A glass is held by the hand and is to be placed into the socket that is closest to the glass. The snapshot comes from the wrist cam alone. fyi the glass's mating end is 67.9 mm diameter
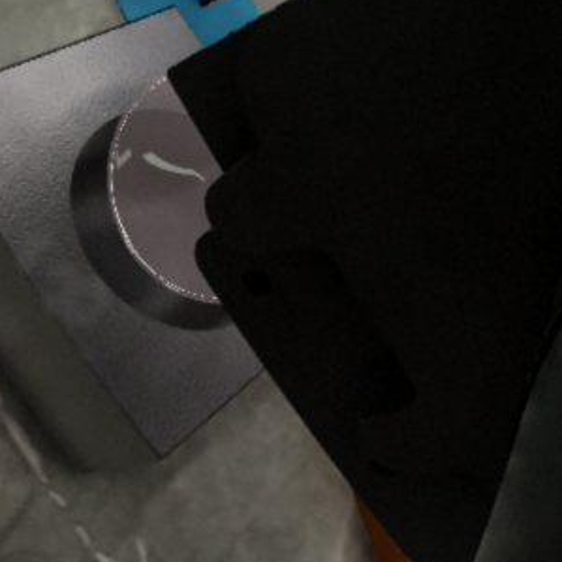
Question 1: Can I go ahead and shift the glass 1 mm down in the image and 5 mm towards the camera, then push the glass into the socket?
Not yet. Swing the glass's back end 13° up in the image and 16° away from the camera, pivoting on its leading end. Then make that move, and guide it straight in.

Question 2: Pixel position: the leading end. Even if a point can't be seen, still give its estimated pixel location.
(223, 181)

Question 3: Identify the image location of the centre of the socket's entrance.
(184, 214)

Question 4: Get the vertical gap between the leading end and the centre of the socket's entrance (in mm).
17 mm

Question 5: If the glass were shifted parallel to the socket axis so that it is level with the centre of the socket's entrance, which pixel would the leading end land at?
(193, 204)
